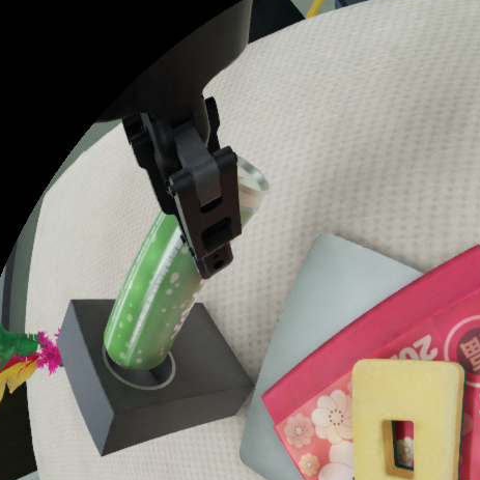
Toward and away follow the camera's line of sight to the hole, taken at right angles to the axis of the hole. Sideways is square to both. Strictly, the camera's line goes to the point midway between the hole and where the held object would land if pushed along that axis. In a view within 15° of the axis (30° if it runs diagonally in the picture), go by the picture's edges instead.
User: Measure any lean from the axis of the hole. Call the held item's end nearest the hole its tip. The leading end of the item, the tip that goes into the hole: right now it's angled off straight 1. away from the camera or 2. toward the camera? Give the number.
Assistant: 1
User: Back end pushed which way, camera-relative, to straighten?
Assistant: Away from the camera.
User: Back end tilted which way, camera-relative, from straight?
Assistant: Toward the camera.
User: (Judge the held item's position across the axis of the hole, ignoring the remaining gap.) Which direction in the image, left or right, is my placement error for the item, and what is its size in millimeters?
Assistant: Left, 7.8 mm
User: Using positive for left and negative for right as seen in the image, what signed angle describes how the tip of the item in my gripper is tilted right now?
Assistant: -2°
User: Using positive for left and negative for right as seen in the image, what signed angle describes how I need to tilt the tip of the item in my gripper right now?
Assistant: 2°
